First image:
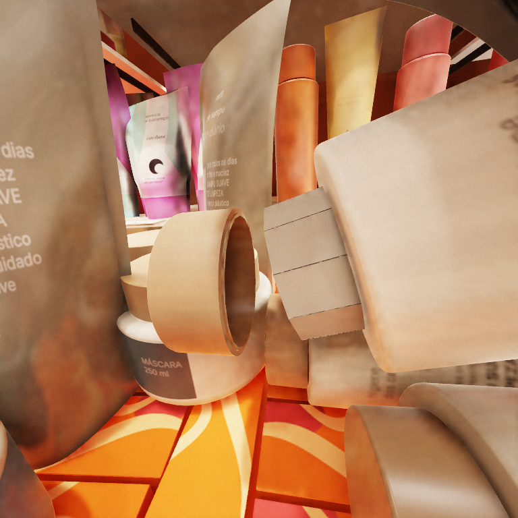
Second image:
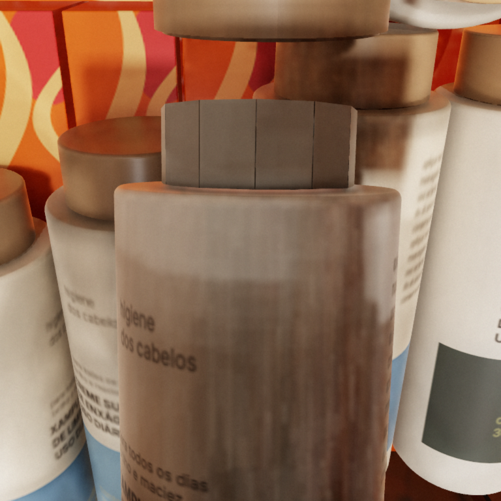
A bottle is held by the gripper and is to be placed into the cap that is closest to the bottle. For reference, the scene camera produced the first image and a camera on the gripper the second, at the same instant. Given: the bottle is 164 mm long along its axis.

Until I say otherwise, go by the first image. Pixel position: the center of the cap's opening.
(244, 279)
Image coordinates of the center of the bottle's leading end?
(288, 270)
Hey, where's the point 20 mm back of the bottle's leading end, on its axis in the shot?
(359, 251)
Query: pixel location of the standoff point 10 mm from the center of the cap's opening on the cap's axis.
(275, 279)
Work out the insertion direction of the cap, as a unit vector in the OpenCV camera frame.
[-0.99, 0.03, 0.16]
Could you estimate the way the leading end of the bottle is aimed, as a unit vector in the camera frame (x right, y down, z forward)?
[-0.92, 0.27, 0.29]
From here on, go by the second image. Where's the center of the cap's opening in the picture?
(270, 31)
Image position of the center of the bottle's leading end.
(258, 108)
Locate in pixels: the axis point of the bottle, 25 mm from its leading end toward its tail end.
(256, 230)
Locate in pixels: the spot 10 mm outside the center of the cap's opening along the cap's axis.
(269, 82)
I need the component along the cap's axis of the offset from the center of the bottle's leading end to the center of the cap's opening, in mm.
14.4 mm
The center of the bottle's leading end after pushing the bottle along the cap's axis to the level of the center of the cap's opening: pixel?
(259, 33)
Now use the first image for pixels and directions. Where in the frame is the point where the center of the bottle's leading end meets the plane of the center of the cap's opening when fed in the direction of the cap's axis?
(241, 271)
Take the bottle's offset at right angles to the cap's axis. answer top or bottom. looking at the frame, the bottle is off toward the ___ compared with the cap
top
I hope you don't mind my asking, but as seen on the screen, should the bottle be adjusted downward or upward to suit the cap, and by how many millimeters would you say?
Downward, 2.6 mm
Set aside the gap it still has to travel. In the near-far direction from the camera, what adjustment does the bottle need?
Move it farther from the camera.
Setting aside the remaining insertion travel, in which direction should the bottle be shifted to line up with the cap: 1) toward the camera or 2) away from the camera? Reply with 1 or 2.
2
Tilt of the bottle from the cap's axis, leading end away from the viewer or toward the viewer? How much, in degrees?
away, 9.1 degrees
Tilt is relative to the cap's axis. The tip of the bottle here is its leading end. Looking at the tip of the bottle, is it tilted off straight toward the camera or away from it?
Away
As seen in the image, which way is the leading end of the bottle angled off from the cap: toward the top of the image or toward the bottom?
bottom
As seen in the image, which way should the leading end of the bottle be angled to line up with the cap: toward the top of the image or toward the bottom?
top
